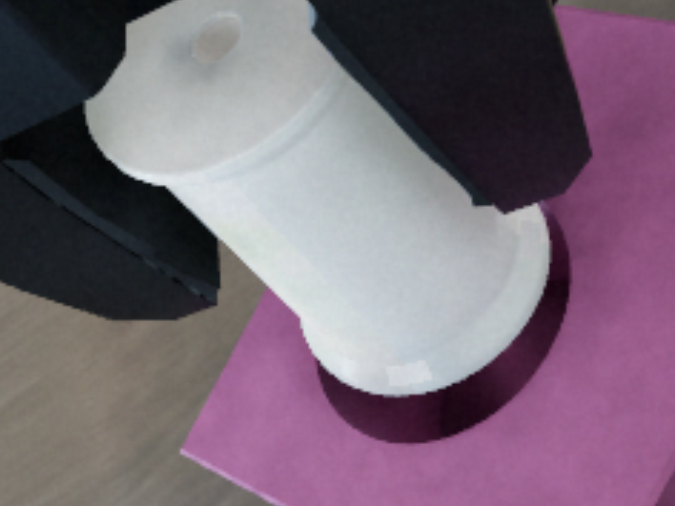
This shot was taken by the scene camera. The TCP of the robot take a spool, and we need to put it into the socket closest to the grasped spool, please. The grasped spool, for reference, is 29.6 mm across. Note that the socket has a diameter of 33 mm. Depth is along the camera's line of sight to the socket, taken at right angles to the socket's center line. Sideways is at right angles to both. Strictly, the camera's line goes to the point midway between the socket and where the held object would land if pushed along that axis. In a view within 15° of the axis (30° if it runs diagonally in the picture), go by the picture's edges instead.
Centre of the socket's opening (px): [435, 308]
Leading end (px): [422, 278]
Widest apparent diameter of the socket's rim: 295 px
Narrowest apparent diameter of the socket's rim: 221 px
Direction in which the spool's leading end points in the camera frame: [0.57, 0.39, 0.72]
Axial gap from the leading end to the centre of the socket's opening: 2.5 mm
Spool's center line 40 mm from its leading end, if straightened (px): [203, 114]
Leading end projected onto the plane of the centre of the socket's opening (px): [434, 287]
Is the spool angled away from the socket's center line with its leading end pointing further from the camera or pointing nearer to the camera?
Further
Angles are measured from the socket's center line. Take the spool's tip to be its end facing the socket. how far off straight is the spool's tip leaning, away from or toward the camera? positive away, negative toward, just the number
+4°
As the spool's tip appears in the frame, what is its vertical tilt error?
Tip tilted down
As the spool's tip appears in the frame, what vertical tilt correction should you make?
Tip tilted up
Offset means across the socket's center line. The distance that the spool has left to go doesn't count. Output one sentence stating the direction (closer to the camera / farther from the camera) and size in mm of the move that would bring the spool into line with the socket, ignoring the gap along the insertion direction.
Move it 2.1 mm closer to the camera.
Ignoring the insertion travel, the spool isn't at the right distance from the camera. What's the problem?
It's too far from the camera.
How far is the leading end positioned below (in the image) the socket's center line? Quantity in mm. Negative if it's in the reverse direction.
-1.8
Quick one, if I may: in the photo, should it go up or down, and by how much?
Down, 1.8 mm
